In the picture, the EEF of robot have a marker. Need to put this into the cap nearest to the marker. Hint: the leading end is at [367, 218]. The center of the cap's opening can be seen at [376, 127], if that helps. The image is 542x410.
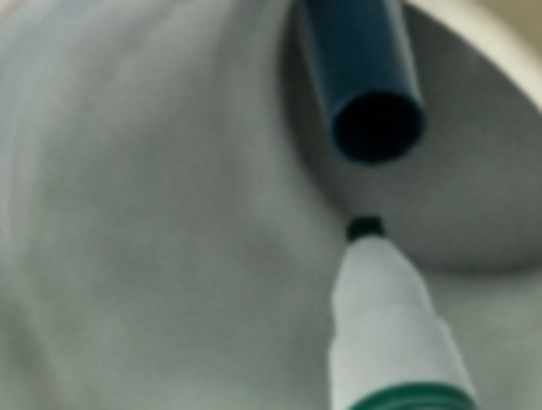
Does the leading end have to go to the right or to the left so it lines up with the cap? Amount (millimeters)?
Right, 4.3 mm
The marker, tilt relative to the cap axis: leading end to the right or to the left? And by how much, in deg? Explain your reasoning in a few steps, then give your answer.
Leading end at [367, 218]
30 mm back along its center line: [403, 382]
If it were straight, that would be at [402, 381]
The difference has a component of 0.8 px to the right
At about 8.26 px/mm, that's 0.8 / 8.26 = 0.1 mm
Its back end leans asin(0.1 / 30) = 0° that way
Answer: 0 degrees
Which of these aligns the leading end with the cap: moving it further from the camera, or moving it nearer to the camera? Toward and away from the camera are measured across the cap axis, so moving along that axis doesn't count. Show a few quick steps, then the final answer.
Leading end at [367, 218], cap at [376, 127]
Gap along the axis ≈ 12.3 mm
Pushed straight in, it lands at [355, 164]
Its miss has a component of 30.9 px further from the camera
Scale that way ≈ 5.37 px/mm
Offset = 30.9 / 5.37 = 5.8 mm
Answer: Nearer
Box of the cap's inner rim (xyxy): [332, 90, 421, 163]
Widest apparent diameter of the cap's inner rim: 90 px
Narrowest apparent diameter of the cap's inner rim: 71 px
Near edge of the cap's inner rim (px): [368, 91]
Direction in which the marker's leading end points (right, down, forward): [-0.14, -0.73, 0.67]
